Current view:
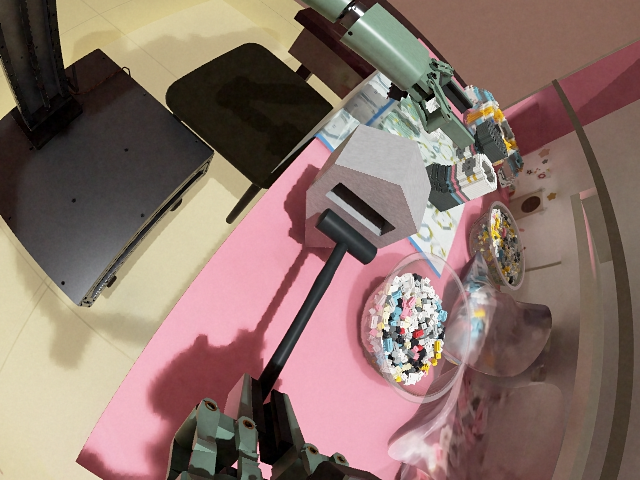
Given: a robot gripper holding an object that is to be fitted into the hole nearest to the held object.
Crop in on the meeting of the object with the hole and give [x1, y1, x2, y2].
[200, 120, 490, 410]
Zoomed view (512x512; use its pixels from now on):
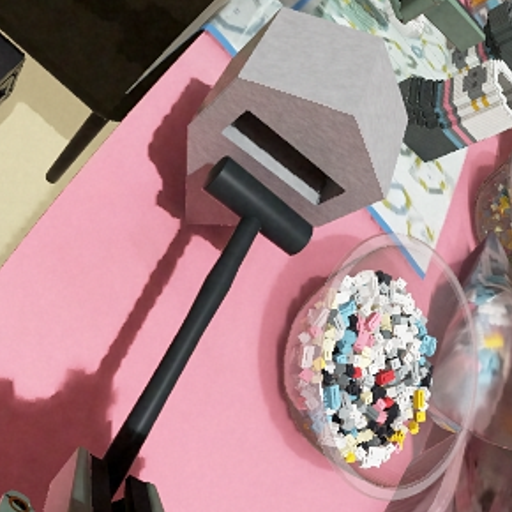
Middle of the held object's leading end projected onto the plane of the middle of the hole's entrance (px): (273, 180)
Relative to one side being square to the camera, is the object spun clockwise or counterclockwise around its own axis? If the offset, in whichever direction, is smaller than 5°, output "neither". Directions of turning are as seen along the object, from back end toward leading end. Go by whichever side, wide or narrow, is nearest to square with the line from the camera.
Clockwise
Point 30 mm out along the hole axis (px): (258, 214)
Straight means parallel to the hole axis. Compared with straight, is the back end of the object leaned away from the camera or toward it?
Away from the camera
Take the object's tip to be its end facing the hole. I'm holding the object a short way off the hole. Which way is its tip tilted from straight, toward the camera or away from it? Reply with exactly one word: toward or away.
toward
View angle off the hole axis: 52°
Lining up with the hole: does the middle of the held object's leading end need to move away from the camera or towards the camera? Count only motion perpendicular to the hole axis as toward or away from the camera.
Towards
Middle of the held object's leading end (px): (267, 191)
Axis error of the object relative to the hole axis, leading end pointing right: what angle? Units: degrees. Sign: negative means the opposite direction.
2
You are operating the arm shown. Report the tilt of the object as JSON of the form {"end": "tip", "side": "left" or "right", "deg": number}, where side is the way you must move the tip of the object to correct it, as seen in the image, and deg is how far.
{"end": "tip", "side": "left", "deg": 2}
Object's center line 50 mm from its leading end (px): (217, 284)
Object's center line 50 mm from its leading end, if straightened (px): (223, 283)
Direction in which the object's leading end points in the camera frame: [0.46, -0.78, 0.42]
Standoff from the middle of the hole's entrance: 6.7 mm
